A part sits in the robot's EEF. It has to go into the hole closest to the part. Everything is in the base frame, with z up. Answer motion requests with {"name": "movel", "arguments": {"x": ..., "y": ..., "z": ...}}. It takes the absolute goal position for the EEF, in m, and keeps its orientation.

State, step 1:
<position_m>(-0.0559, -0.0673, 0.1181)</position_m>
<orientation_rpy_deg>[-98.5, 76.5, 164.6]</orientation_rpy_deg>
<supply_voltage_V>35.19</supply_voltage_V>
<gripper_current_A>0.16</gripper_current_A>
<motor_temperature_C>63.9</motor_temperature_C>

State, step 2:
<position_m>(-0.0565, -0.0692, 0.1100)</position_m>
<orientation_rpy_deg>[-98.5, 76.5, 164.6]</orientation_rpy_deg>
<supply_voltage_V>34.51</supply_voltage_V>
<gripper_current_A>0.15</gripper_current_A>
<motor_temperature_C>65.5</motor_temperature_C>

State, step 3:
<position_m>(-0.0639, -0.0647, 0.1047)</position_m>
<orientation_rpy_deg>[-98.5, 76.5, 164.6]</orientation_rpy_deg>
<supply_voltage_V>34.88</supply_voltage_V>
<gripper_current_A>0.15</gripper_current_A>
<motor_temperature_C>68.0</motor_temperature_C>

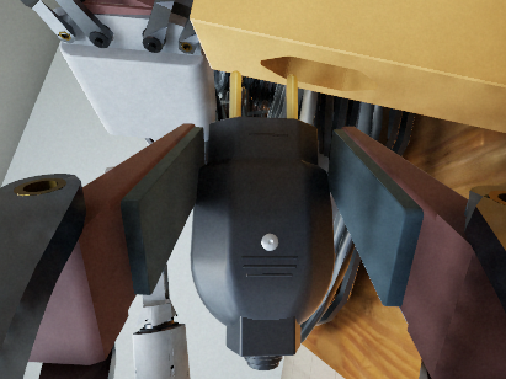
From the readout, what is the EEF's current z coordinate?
0.1047 m
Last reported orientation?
[-98.5, 76.5, 164.6]
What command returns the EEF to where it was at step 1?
{"name": "movel", "arguments": {"x": -0.0559, "y": -0.0673, "z": 0.1181}}
